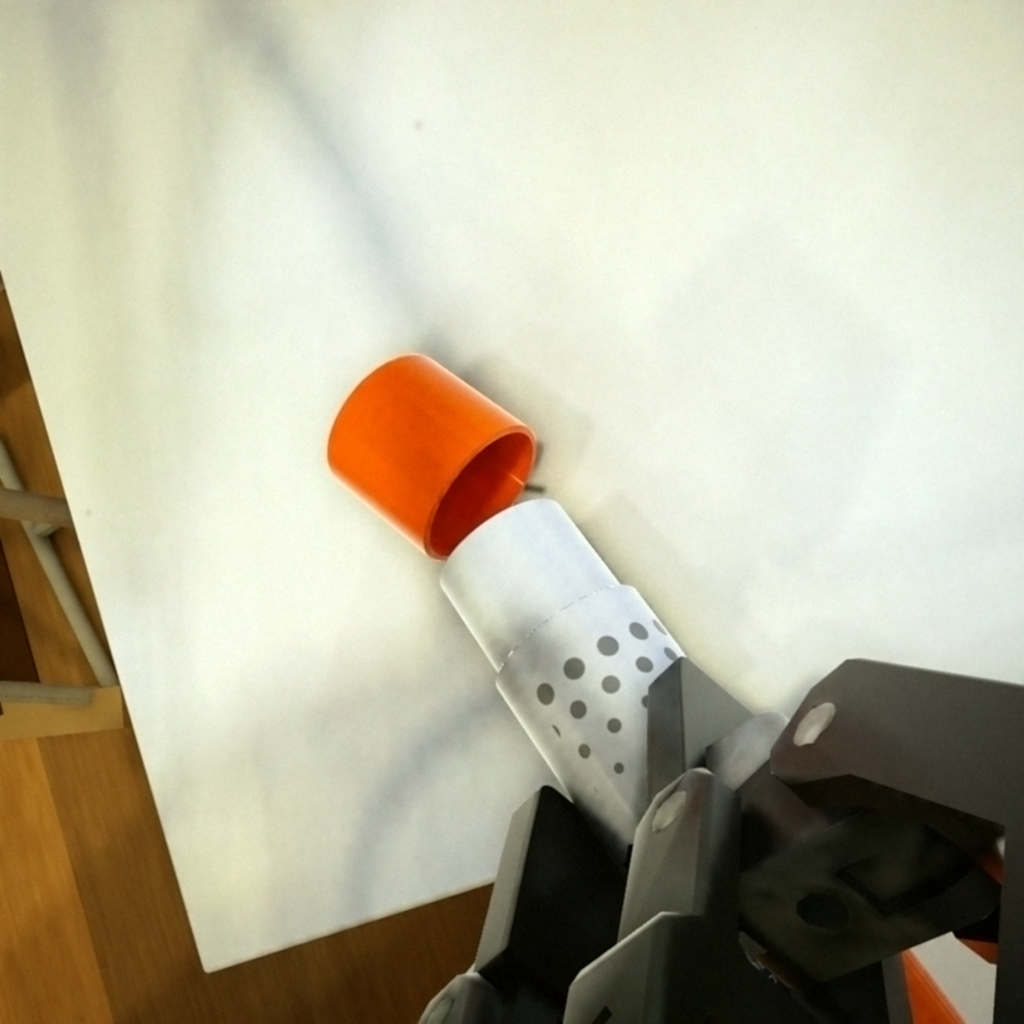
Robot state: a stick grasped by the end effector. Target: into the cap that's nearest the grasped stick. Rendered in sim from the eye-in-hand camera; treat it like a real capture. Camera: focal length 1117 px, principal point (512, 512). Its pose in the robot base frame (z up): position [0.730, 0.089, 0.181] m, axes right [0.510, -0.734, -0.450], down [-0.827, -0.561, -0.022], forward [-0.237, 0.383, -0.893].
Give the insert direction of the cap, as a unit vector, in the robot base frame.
[0.00, 1.00, 0.00]
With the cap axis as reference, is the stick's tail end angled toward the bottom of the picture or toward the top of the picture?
Down
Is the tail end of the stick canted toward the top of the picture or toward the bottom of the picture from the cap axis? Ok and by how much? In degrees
15 degrees down
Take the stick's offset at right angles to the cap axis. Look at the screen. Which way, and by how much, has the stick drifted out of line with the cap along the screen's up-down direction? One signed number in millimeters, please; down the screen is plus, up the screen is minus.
+4.9 mm
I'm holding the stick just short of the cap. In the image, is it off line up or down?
down
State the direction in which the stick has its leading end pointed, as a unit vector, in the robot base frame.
[0.23, 0.96, -0.12]
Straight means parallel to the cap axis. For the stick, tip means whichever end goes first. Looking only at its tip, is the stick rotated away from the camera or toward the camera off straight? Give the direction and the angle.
Away from the camera, 3°
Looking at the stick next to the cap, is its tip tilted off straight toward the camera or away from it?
Its tip is tilted off away from the camera.
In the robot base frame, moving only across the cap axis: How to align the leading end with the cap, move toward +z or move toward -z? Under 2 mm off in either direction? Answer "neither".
neither
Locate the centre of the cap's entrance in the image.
(482, 495)
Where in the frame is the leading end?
(501, 547)
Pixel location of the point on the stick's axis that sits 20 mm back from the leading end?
(569, 643)
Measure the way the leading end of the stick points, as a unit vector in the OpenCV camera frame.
[-0.54, -0.73, 0.42]
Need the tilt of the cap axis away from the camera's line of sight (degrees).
66
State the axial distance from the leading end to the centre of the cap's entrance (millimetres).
7.9
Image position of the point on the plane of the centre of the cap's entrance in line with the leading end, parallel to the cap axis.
(467, 520)
